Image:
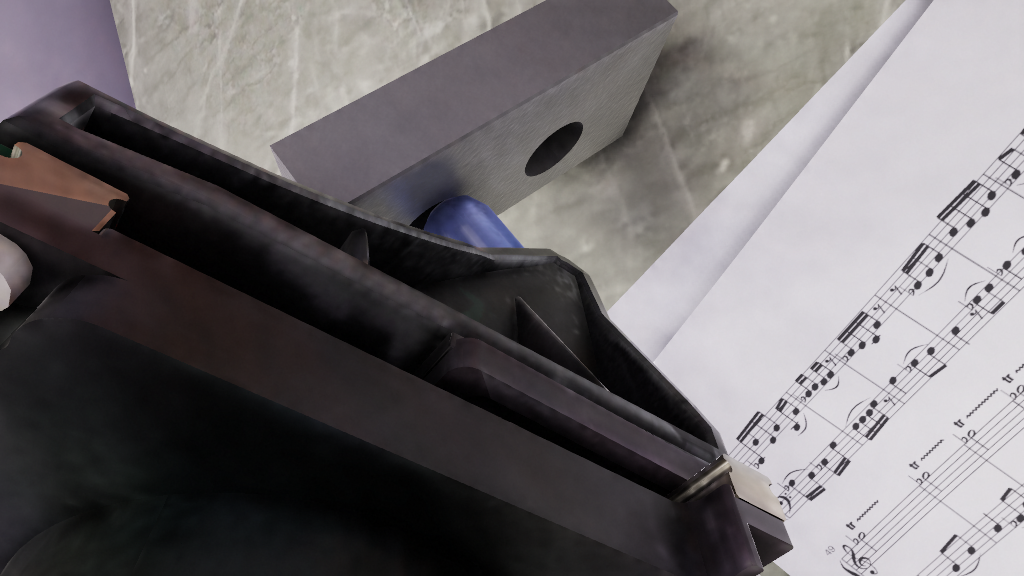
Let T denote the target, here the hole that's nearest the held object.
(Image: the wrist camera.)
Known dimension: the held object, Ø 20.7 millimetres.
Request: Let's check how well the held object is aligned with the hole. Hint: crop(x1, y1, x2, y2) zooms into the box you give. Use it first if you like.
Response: crop(380, 140, 540, 300)
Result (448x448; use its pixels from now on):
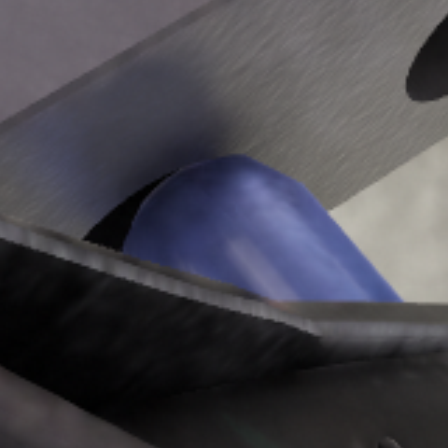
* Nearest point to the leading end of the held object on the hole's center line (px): [149, 243]
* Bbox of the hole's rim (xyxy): [52, 161, 236, 314]
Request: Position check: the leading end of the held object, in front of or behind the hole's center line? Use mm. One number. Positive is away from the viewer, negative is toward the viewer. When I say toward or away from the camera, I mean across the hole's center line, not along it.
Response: -4.7
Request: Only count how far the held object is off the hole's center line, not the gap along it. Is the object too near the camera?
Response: Yes
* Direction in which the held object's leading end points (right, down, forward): [-0.62, -0.74, 0.28]
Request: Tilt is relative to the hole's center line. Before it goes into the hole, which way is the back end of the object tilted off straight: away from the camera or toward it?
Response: The back end is tilted 2.9° toward the camera.
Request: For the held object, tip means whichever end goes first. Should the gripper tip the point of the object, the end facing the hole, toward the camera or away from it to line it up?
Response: Toward the camera
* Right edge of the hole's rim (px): [234, 169]
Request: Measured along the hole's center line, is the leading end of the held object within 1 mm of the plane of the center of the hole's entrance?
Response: Yes
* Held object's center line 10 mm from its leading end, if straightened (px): [237, 274]
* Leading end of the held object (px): [177, 199]
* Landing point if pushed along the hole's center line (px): [173, 195]
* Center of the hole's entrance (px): [146, 239]
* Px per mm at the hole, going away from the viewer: 3.7
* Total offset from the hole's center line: 6.7 mm
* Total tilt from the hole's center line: 3.1°
